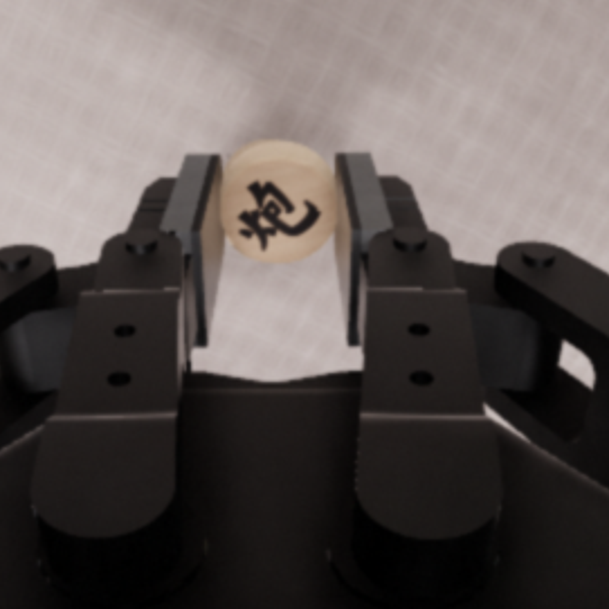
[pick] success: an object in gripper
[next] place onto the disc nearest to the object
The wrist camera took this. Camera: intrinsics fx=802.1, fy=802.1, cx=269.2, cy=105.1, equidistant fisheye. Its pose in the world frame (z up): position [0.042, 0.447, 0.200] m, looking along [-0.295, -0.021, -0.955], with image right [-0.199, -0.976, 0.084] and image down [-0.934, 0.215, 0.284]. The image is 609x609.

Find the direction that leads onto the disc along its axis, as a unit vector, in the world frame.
[0.00, 0.00, -1.00]
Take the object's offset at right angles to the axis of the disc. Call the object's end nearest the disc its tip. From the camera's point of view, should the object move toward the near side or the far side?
Toward the far side.
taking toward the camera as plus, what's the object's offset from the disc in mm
+13 mm
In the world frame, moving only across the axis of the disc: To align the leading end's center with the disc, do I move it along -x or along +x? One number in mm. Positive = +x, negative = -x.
-13
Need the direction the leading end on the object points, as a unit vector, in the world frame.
[-0.01, -0.10, -0.99]
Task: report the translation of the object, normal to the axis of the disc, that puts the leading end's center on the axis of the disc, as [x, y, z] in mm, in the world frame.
[-12.9, 2.7, 0.0]
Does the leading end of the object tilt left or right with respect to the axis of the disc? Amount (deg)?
6° right
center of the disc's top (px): (273, 220)
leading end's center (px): (279, 191)
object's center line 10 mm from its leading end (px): (279, 211)
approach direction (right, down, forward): [-0.08, -0.28, 0.96]
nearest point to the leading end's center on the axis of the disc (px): (279, 248)
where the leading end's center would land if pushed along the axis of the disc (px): (273, 166)
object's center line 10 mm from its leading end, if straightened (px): (284, 211)
